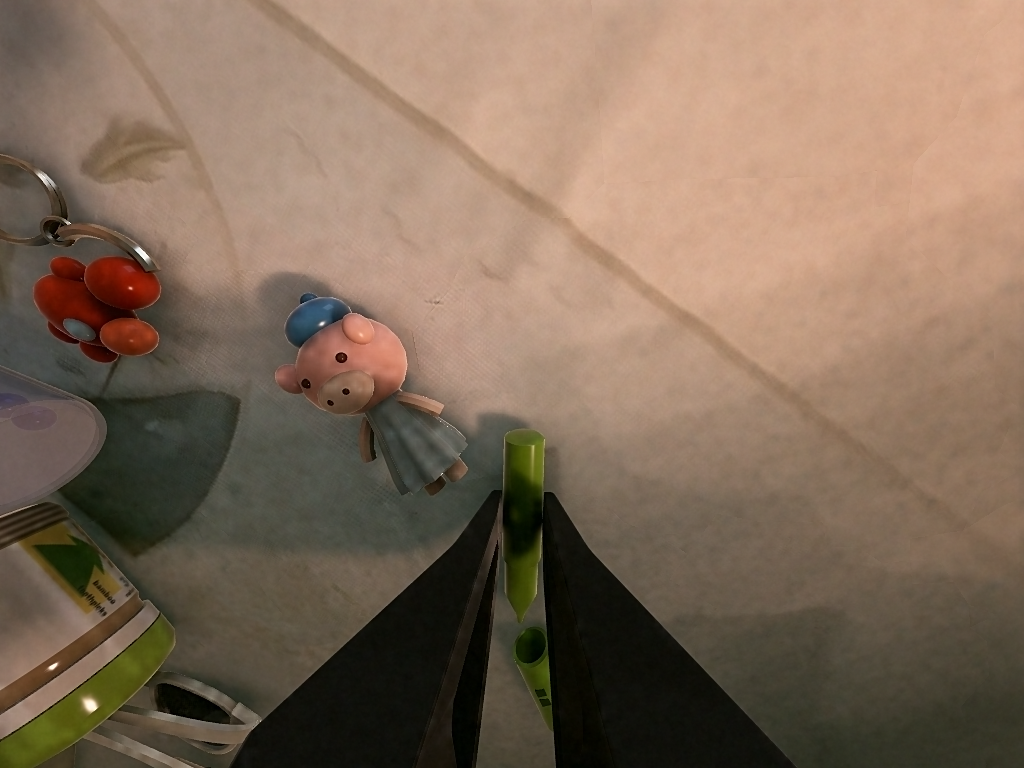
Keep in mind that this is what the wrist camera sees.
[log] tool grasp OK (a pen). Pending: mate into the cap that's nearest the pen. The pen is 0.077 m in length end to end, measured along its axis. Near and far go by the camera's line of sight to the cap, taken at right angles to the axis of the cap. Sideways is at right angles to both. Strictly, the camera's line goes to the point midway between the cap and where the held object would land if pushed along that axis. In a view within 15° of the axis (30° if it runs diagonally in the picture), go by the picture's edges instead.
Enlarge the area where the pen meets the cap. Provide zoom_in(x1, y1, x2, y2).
zoom_in(420, 530, 580, 690)
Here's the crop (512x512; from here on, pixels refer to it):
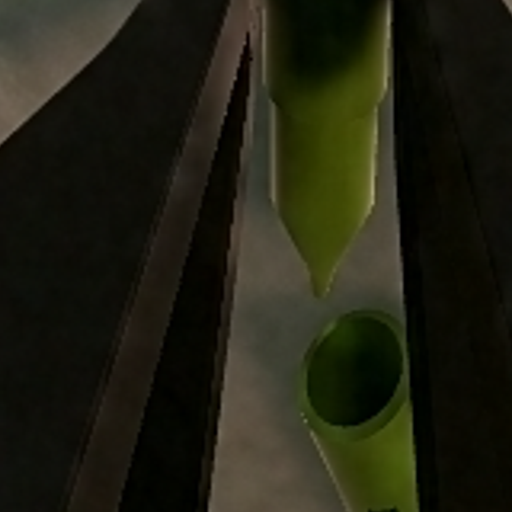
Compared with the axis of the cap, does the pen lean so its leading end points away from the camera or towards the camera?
Away
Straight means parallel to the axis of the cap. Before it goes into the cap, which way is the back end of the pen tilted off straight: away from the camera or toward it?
The back end is tilted 10° toward the camera.
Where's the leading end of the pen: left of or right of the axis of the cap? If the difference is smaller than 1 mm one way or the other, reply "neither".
neither
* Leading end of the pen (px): (319, 292)
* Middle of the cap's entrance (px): (354, 369)
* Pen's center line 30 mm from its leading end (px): (324, 82)
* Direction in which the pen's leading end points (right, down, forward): [-0.01, 0.97, 0.24]
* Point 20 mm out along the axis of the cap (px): (296, 244)
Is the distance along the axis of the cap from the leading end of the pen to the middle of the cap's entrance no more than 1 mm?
No
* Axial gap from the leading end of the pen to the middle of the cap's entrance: 13 mm
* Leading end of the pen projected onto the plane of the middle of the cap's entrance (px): (356, 370)
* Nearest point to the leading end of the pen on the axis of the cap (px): (318, 292)
